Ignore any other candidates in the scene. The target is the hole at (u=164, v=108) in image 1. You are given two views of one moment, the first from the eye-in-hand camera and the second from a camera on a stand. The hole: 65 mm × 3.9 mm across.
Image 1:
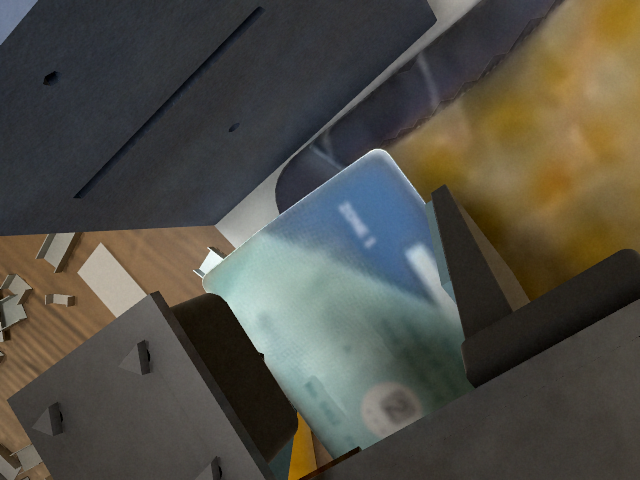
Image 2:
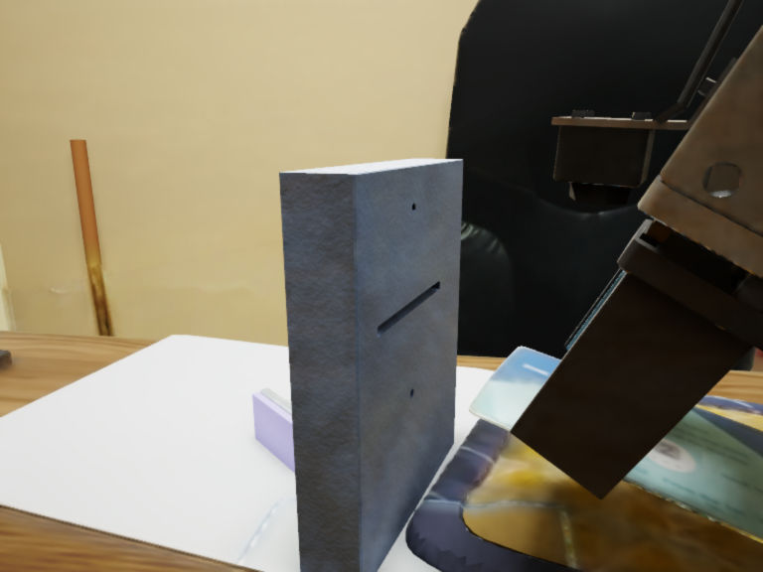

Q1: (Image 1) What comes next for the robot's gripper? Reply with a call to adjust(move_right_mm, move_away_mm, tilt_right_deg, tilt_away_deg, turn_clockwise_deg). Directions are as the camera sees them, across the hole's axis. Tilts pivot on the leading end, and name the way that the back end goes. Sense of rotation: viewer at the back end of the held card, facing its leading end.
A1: adjust(-7.4, -21.0, 1, -12, 1)
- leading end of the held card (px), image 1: (281, 212)
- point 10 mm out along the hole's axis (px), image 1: (188, 141)
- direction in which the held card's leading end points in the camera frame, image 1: [-0.59, -0.80, -0.05]
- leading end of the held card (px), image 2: (493, 372)
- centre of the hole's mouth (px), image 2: (412, 305)
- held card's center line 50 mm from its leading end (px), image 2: (636, 429)
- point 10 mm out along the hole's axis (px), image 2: (438, 308)
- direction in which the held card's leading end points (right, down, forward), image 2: [-0.86, -0.31, 0.40]
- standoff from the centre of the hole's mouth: 32 mm
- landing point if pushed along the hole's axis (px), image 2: (412, 359)
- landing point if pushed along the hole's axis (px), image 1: (210, 120)
